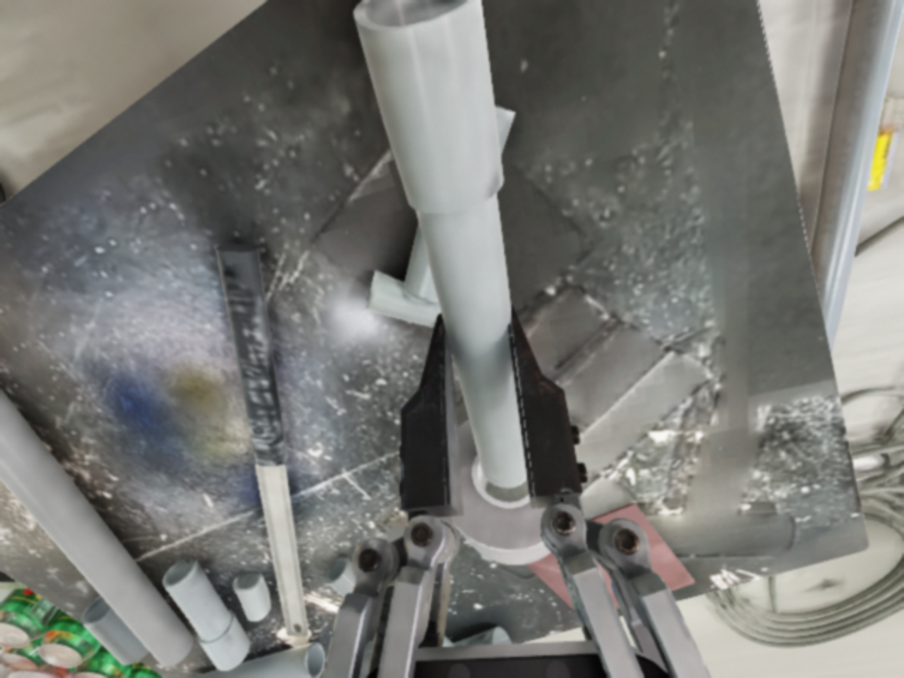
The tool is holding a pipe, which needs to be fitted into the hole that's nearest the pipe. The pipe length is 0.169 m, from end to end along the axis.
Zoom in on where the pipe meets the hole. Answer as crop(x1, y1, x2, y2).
crop(380, 290, 600, 510)
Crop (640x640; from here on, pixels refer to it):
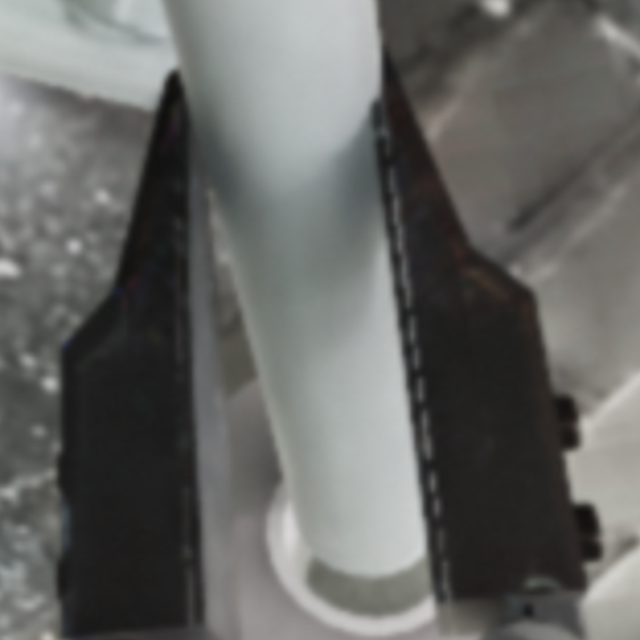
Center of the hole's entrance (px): [368, 532]
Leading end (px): [365, 516]
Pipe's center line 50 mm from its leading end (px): [323, 303]
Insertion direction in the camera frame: [0.15, 0.52, 0.84]
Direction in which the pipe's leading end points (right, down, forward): [0.18, 0.72, 0.67]
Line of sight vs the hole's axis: 16 degrees
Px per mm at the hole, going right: 6.3
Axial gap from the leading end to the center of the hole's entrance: 1.17 cm
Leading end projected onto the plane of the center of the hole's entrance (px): [369, 538]
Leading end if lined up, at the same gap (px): [364, 511]
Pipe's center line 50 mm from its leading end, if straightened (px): [341, 396]
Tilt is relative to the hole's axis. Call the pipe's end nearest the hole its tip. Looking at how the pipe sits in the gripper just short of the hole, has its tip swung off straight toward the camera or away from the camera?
Its tip has swung 15° toward the camera.
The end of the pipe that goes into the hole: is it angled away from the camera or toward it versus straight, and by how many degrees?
Toward the camera, 15°
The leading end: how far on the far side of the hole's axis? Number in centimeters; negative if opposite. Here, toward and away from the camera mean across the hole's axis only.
-0.09
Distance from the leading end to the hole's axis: 0.09 cm
